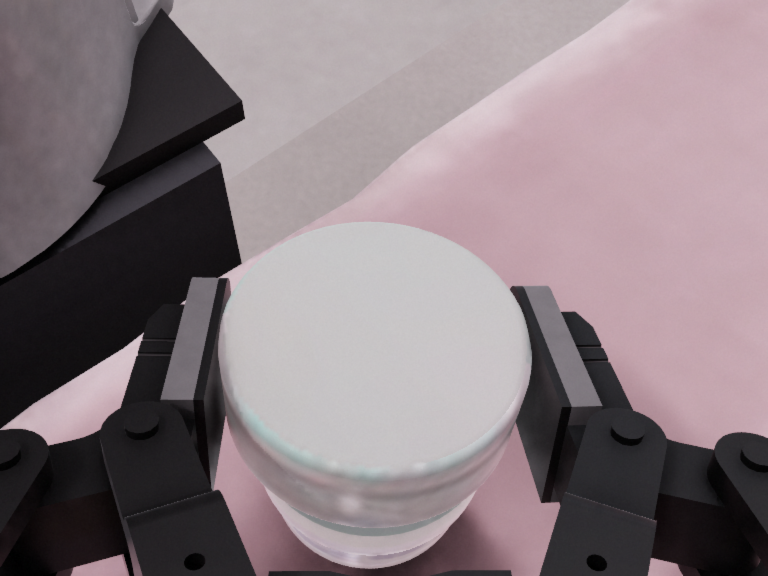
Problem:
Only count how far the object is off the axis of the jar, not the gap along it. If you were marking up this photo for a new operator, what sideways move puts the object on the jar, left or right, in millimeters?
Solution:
Right, 1 mm
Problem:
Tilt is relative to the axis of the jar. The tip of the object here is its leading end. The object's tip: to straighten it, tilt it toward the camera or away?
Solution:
Away, by 11°.
